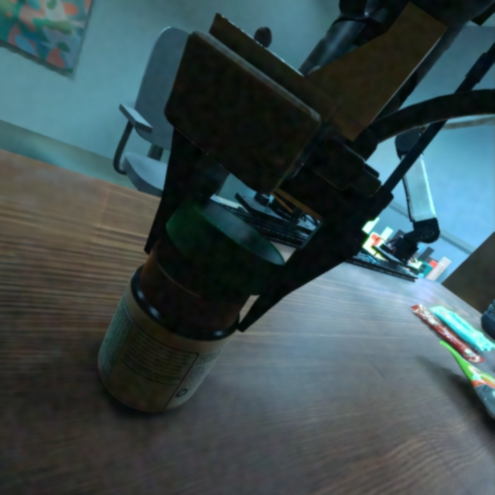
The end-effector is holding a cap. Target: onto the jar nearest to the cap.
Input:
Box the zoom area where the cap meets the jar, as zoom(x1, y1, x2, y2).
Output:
zoom(100, 150, 300, 350)
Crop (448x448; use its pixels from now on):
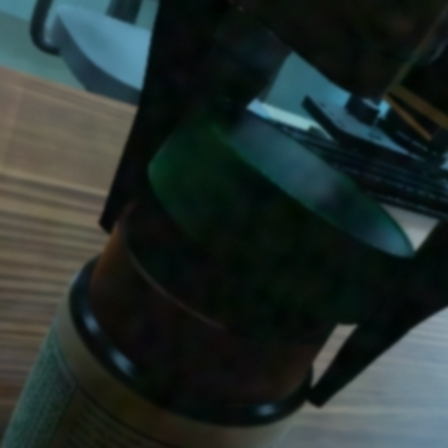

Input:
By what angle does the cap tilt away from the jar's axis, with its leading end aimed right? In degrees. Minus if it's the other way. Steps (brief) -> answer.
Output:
Leading end at x=264, y=235
20 mm back along its center line: x=309, y=174
If it were straight, that would be at x=300, y=171
The difference has a component of 9.5 px right
At about 4.03 px/mm, that's 9.5 / 4.03 = 2.4 mm
Its top leans asin(2.4 / 20) = 7° that way, so its leading end points left
Answer: -7

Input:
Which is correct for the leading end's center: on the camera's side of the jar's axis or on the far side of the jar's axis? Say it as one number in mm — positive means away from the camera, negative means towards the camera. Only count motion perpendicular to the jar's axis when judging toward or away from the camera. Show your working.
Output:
Leading end at x=264, y=235, jar at x=235, y=262
Gap along the axis ≈ 5.7 mm
Pushed straight on, it lands at x=254, y=253
Its miss has a component of 17.2 px away from the camera
Scale that way ≈ 1.79 px/mm
Offset = 17.2 / 1.79 = 9.6 mm
Answer: 9.6

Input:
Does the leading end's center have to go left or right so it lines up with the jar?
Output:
Left

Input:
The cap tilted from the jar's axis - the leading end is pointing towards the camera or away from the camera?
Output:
Towards

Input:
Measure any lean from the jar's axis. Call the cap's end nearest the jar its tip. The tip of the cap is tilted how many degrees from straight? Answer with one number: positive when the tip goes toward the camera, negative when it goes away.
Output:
+7°

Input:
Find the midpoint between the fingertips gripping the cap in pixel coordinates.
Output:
x=216, y=303

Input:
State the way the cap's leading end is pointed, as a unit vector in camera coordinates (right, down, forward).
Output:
[-0.59, 0.78, 0.22]

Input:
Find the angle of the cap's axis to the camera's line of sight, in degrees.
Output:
72°

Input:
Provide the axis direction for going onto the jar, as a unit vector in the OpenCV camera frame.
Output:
[-0.48, 0.81, 0.34]

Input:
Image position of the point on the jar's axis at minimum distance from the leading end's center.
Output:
x=245, y=243

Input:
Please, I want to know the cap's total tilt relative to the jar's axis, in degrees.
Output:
9°
